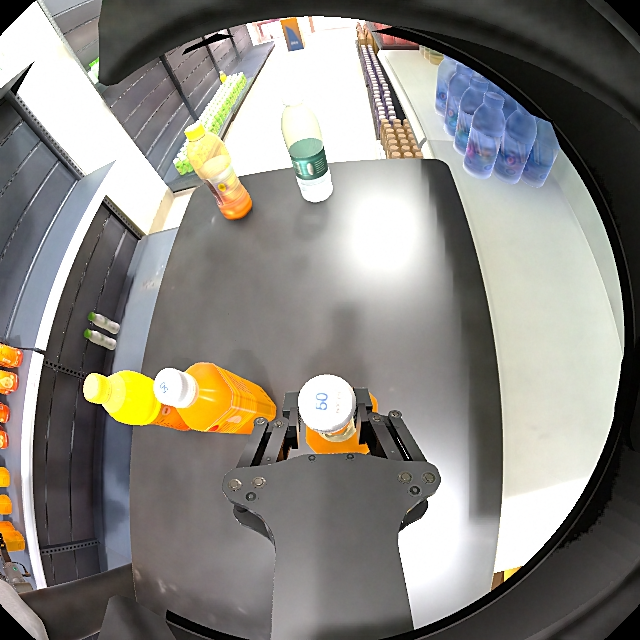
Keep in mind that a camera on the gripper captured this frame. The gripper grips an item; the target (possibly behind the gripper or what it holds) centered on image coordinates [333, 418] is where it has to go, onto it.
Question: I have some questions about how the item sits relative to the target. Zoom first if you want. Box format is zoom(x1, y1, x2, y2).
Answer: zoom(280, 360, 380, 460)
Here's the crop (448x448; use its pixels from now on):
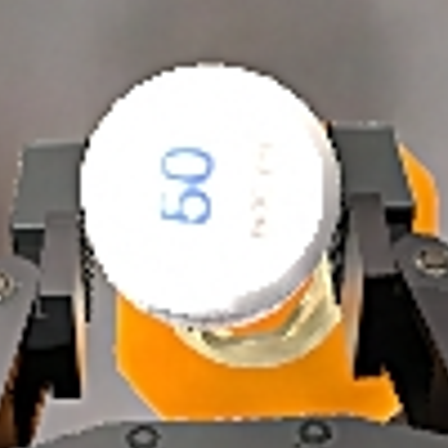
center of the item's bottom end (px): (208, 213)
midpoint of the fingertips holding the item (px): (207, 170)
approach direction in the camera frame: [0.17, 0.37, 0.91]
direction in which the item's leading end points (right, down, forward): [0.01, 0.44, 0.90]

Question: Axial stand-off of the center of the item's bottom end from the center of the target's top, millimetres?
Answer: Hard to tell from nearly end-on: probably 18 to 39 mm. A side view would help.
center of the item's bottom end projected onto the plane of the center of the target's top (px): (233, 227)
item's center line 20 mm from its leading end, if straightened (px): (184, 198)

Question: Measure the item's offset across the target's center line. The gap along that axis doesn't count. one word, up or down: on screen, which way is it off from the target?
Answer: up

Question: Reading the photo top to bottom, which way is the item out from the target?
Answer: Toward the top

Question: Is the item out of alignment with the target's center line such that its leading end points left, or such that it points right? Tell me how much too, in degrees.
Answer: left, 9.4°

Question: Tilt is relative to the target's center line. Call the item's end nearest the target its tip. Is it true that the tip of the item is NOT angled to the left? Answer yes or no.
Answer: no

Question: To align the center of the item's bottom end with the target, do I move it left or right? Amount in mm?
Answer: right, 1 mm

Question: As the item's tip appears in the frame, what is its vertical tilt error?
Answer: Tip tilted down

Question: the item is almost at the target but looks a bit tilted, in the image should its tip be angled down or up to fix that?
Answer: its tip should be angled up.
